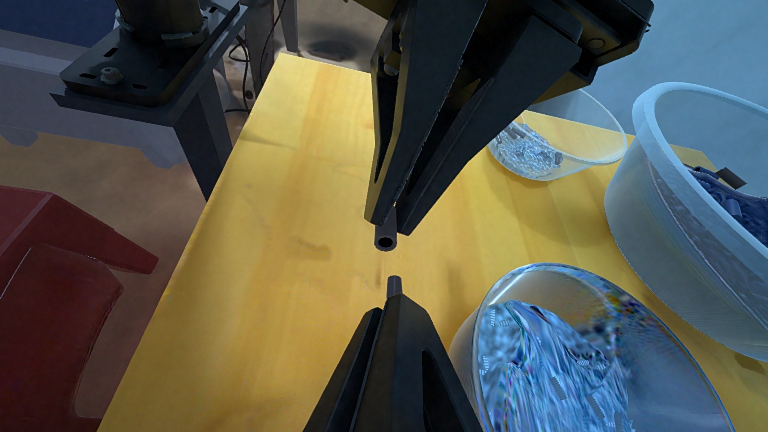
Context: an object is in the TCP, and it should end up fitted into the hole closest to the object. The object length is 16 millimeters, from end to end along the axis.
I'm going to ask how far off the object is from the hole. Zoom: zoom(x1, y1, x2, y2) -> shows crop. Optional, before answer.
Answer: zoom(360, 220, 460, 320)
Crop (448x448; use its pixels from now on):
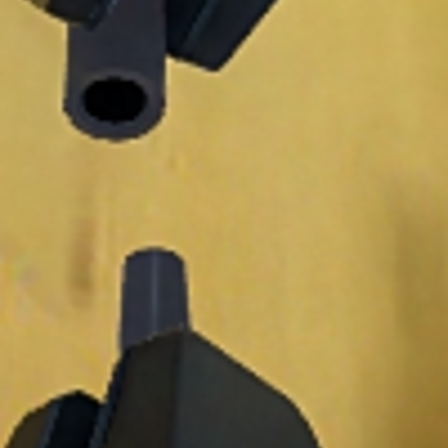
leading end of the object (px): (154, 265)
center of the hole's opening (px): (115, 105)
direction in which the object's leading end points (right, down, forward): [0.01, -0.70, 0.72]
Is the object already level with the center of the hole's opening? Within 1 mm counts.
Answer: no
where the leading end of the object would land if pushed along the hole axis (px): (156, 105)
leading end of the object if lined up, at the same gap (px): (107, 264)
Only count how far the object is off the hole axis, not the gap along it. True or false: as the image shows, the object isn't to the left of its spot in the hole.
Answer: True
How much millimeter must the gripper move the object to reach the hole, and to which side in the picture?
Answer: 3.4 mm to the left
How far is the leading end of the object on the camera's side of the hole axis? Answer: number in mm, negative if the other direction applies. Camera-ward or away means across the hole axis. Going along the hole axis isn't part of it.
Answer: 0.1
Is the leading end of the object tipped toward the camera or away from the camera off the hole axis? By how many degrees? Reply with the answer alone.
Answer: toward, 5 deg
